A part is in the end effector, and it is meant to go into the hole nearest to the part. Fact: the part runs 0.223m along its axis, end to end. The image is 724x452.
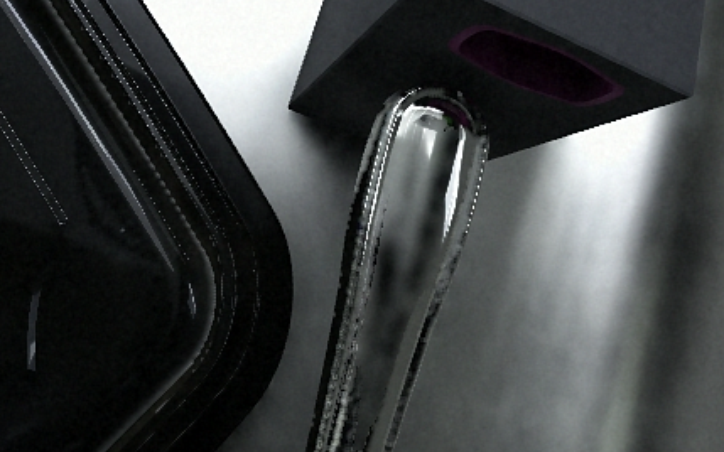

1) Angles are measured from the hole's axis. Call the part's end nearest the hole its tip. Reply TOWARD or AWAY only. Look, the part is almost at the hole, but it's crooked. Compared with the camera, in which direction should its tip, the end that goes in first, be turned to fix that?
AWAY

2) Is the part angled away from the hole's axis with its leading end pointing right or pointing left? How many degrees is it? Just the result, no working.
1° right

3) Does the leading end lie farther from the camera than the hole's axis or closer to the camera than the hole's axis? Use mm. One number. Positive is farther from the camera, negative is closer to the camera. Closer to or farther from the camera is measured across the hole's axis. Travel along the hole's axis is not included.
9.6

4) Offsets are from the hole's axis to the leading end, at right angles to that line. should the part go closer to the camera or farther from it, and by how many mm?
closer to the camera, 9.6 mm

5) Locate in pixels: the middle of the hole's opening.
(535, 68)

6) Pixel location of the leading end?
(445, 86)

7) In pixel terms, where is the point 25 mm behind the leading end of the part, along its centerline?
(408, 227)

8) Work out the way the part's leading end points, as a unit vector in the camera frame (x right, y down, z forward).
[0.27, -0.93, 0.25]

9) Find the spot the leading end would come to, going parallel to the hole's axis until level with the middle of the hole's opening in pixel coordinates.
(447, 75)

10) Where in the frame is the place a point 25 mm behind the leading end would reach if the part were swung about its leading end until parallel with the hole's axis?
(409, 226)
